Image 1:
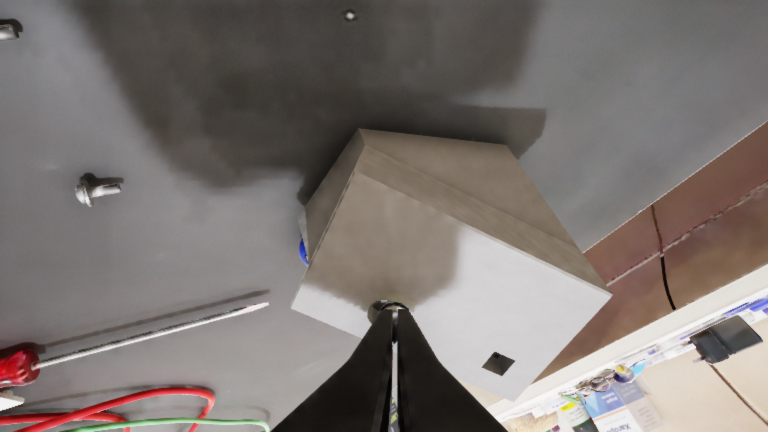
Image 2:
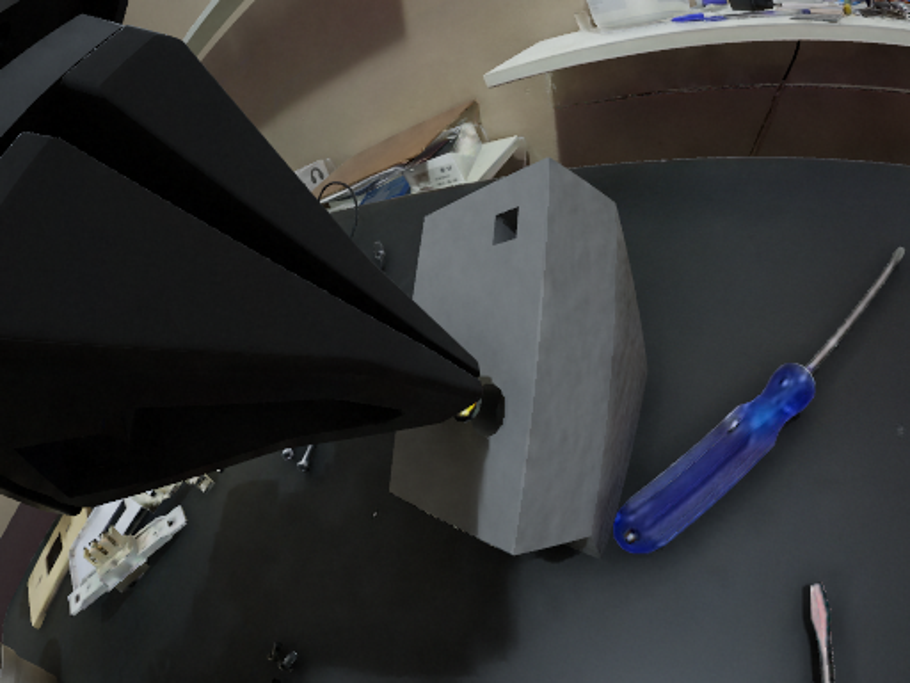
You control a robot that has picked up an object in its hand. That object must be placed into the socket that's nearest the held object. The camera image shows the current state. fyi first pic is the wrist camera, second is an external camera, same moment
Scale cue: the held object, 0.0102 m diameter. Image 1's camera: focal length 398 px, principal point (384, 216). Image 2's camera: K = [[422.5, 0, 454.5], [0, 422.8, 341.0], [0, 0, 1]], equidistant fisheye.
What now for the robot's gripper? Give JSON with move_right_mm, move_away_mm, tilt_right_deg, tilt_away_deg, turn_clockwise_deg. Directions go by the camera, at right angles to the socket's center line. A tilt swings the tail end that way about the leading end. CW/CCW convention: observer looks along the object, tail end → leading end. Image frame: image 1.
{"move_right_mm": -3.1, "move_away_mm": 2.5, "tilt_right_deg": 0, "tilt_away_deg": 1, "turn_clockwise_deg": 0}
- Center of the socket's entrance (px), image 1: (384, 314)
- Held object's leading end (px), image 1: (395, 313)
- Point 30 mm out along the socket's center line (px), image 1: (376, 396)
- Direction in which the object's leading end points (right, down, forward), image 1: [0.08, -0.40, 0.91]
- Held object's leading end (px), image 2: (470, 398)
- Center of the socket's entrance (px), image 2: (486, 410)
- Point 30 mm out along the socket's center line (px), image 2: (349, 394)
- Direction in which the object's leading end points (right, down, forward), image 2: [0.81, 0.16, 0.56]
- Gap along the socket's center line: 1.9 mm
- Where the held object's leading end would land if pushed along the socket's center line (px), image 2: (477, 399)
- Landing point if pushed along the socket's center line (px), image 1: (395, 309)
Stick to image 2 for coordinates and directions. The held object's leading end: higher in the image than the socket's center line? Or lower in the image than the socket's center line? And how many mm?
2.0 mm higher
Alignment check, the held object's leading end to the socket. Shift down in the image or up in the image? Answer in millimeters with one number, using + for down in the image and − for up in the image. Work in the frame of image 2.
+2.0
